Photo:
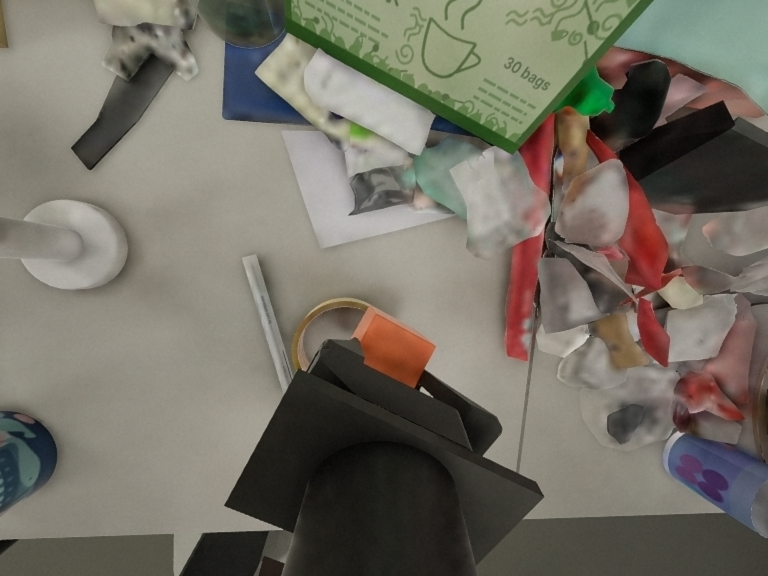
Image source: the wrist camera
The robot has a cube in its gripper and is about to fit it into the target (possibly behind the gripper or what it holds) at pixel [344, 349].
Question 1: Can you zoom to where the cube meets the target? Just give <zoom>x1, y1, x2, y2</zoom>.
<zoom>190, 150, 500, 460</zoom>
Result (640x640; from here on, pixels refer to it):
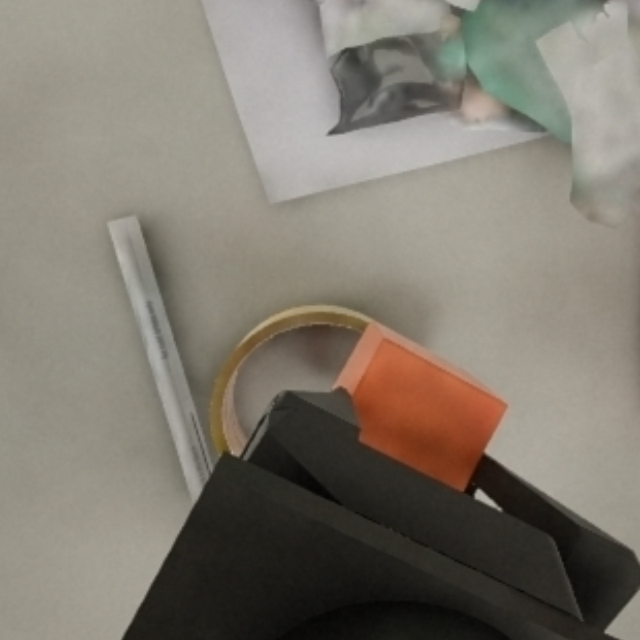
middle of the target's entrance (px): (319, 412)
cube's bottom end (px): (391, 400)
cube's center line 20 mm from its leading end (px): (397, 413)
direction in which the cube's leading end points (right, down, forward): [-0.13, -0.06, 0.99]
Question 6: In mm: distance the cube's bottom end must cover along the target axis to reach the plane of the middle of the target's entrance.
Can't tell exactly from this far: about 0 to 24 mm. A closer look would settle it.
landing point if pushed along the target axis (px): (390, 396)
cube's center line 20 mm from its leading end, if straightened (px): (397, 414)
